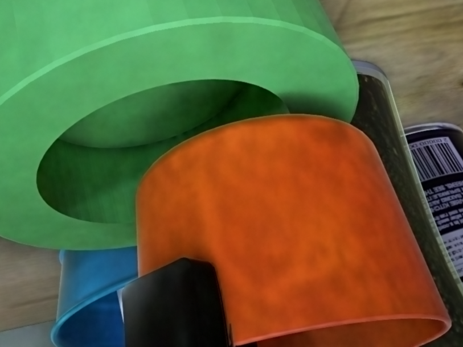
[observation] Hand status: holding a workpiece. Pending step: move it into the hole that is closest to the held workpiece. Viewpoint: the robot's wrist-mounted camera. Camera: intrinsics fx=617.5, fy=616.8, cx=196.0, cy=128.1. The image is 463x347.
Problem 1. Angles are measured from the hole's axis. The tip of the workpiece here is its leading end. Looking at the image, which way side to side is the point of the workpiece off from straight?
Right
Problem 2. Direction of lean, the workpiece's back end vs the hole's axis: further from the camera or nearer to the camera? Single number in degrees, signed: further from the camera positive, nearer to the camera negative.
1.1
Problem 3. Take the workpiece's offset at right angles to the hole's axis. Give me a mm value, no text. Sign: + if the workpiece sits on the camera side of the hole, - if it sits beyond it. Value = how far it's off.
-6.4
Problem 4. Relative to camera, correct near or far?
Near
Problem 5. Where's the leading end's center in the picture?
(252, 169)
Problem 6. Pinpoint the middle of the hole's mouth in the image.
(168, 161)
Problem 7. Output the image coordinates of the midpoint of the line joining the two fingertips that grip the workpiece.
(182, 279)
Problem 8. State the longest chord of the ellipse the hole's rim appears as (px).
263
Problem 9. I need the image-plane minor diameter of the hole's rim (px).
128
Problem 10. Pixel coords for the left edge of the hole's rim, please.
(46, 203)
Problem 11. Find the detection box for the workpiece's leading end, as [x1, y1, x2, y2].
[141, 109, 363, 215]
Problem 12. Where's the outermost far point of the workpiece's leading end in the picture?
(260, 209)
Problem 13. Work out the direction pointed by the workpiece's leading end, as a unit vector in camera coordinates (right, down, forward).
[-0.16, -0.86, 0.49]
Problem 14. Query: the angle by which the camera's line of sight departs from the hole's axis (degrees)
61.3
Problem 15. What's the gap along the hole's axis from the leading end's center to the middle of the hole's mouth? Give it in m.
0.0072 m
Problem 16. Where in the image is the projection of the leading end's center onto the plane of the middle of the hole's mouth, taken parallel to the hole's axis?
(244, 148)
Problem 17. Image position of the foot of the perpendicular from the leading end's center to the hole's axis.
(175, 184)
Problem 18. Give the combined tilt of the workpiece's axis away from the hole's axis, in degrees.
7.0
